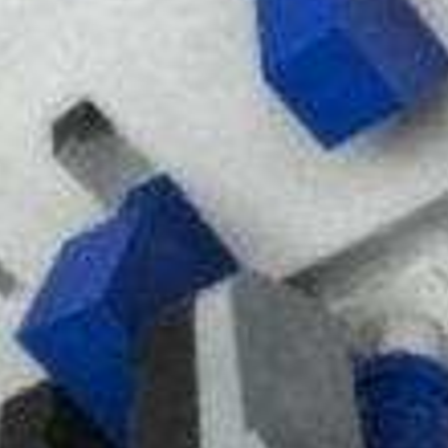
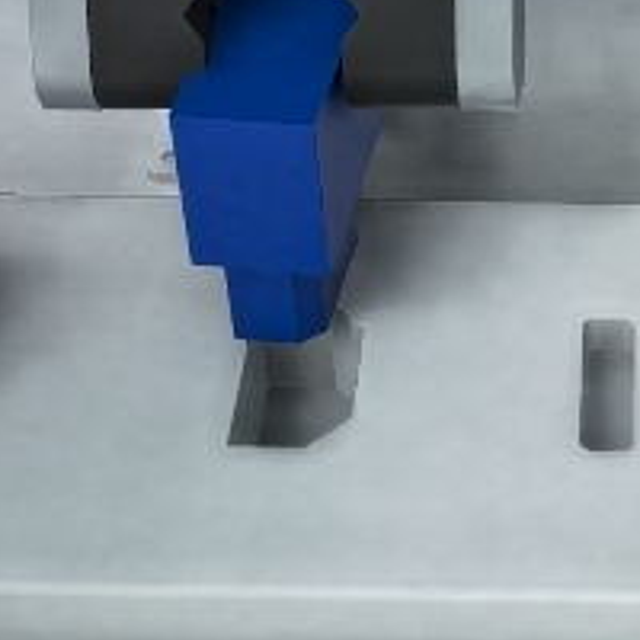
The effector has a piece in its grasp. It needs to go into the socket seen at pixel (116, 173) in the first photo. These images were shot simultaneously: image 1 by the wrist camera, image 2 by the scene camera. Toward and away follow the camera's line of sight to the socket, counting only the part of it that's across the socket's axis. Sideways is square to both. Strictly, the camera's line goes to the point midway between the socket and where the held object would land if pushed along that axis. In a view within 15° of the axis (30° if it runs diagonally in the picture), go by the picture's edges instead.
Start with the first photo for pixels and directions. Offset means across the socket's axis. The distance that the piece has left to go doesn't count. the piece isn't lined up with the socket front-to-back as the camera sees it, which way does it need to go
forward, toward the camera
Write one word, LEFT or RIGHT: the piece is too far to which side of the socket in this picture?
RIGHT
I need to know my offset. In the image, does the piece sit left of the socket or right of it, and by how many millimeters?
Right of it, 10.3 mm
